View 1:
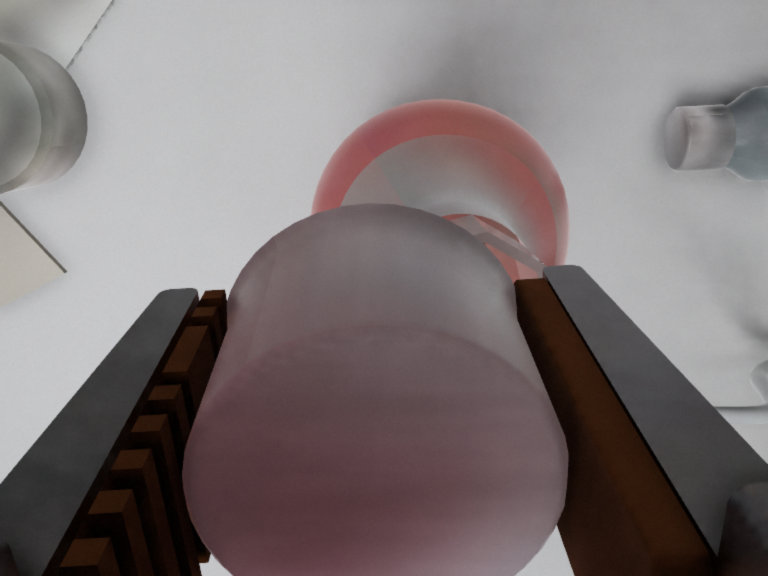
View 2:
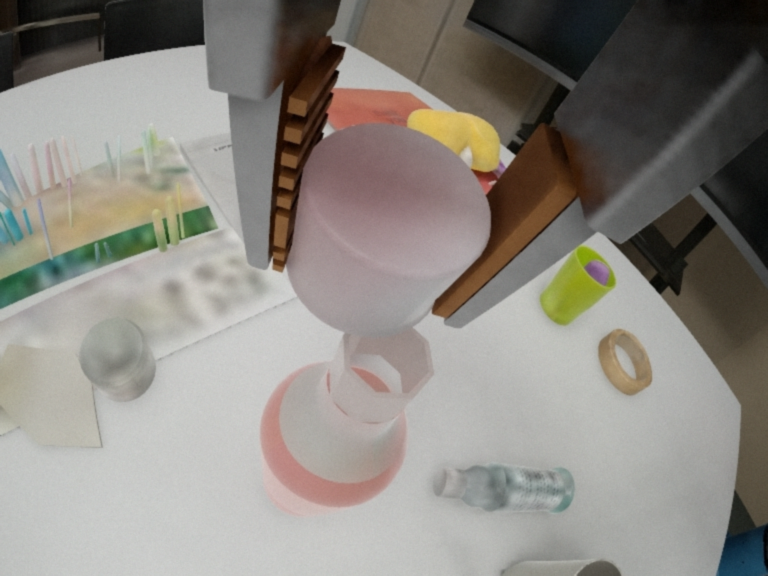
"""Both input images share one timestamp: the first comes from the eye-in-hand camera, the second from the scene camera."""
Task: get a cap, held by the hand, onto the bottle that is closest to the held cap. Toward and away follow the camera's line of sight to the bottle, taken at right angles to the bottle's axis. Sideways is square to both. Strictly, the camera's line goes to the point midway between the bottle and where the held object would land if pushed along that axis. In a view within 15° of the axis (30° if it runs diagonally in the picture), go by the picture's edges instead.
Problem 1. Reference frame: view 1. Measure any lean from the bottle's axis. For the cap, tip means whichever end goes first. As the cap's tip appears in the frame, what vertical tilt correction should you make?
Tip tilted down
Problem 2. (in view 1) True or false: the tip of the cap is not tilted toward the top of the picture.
False
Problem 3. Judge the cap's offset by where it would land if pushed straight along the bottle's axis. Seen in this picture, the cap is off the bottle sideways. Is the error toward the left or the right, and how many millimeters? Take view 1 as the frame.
Toward the left, 13.4 mm
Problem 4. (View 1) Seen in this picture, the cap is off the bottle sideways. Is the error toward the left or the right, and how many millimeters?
Toward the left, 13.4 mm
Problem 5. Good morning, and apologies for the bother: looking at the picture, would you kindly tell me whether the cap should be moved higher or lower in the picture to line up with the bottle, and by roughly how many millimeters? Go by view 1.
Lower, by 3.6 mm
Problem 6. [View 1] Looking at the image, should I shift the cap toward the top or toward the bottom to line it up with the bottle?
Shift it toward the bottom of the image.
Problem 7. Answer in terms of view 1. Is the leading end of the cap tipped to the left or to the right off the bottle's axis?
Left
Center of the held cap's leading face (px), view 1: (374, 347)
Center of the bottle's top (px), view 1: (473, 317)
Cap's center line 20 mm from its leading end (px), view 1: (377, 477)
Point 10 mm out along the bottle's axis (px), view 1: (482, 338)
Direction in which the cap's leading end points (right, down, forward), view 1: [-0.02, -0.44, 0.90]
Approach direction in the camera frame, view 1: [0.00, -0.23, 0.97]
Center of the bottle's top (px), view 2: (389, 354)
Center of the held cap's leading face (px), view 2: (367, 259)
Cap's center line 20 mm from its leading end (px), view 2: (400, 195)
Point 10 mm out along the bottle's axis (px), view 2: (403, 333)
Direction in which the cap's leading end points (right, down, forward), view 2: [-0.28, 0.42, 0.86]
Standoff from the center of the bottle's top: 24.5 mm
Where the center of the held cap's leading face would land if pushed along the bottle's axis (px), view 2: (340, 325)
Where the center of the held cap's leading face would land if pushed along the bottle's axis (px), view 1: (377, 292)
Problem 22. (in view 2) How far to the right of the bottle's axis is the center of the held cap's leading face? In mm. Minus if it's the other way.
-13.9
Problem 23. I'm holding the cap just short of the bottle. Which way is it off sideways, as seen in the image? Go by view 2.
Left.
